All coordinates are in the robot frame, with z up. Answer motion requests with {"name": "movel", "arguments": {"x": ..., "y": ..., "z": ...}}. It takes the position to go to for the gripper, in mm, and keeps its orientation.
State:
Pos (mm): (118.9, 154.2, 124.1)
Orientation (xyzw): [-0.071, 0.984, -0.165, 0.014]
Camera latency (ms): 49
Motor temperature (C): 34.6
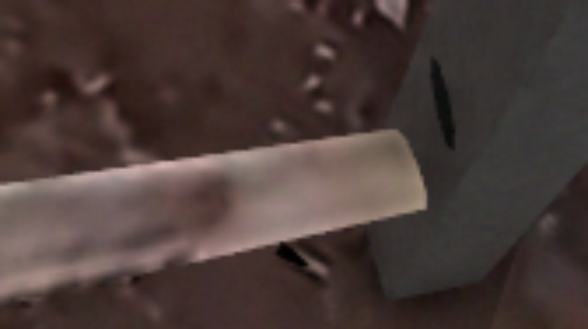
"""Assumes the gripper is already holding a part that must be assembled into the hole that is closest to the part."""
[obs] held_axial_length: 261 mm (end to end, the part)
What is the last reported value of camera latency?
49 ms
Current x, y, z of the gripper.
(118.9, 154.2, 124.1)
